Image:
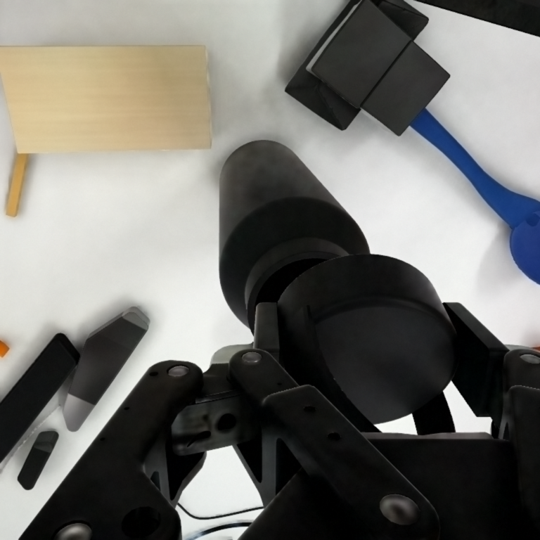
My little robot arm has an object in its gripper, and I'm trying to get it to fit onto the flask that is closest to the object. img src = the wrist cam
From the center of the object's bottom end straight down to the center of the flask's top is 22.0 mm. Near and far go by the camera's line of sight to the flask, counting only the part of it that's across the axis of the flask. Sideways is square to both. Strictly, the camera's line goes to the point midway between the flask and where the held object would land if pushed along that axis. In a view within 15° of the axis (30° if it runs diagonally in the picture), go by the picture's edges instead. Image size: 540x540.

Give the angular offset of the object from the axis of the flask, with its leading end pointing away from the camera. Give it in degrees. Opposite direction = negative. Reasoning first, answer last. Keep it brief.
If it were straight, the object would be seen about 33° from end-on
It's seen about 43° from end-on
Its rear end leans 43 - 33 = 10° farther from the camera, so its leading end points closer to the camera
So: -10
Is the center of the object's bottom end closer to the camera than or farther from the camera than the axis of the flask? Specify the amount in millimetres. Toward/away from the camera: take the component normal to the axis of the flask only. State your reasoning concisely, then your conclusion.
Leading end at (354, 321), flask at (310, 310)
Gap along the axis ≈ 22.0 mm
Pushed straight on, it lands at (340, 295)
Its miss has a component of 2.3 px closer to the camera
Scale that way ≈ 2.14 px/mm
Offset = 2.3 / 2.14 = 1.1 mm
So: 1.1 mm closer
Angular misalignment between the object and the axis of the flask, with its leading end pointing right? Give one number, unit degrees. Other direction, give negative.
+9
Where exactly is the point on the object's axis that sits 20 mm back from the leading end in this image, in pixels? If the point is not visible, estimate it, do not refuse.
(364, 362)
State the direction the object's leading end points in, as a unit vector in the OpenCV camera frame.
[-0.01, -0.58, 0.81]
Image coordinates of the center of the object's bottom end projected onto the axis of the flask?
(320, 339)
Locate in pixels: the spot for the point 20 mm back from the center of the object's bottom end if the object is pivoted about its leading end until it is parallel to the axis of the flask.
(371, 352)
